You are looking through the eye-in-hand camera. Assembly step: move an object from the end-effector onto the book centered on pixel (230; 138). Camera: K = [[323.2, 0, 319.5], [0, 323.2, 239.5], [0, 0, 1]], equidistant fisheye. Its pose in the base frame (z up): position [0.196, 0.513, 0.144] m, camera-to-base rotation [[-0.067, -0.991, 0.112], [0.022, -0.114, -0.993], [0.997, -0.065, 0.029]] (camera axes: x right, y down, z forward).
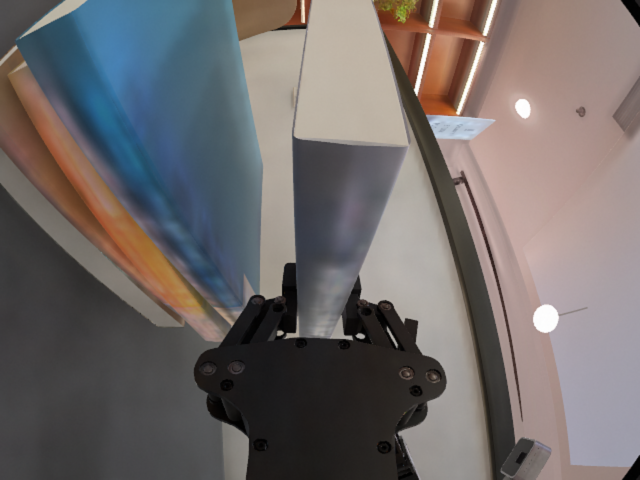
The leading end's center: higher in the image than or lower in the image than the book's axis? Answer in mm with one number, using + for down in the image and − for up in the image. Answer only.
26.6

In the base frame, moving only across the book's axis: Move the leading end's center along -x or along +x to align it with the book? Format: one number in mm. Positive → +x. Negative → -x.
22.5

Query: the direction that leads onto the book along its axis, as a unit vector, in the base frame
[0.00, 0.00, -1.00]

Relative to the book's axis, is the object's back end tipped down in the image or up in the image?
Down

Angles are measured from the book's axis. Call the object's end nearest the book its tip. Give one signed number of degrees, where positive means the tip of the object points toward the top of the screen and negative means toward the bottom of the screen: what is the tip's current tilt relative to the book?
6

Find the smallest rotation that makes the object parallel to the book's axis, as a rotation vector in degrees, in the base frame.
[-1, 6, 0]

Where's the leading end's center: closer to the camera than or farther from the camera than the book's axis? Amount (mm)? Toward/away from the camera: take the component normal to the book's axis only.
Unclear from this view: probably between 1.0 mm closer and 11.0 mm farther. A closer look or another angle would help.

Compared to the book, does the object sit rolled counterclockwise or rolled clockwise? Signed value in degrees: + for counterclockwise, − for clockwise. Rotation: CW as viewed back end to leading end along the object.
1
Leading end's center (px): [306, 176]
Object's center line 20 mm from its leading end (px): [339, 177]
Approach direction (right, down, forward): [-1.00, 0.06, -0.03]
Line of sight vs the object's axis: 89 degrees
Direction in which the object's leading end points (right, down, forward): [-1.00, -0.05, -0.03]
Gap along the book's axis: 43.2 mm
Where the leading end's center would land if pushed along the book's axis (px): [236, 181]
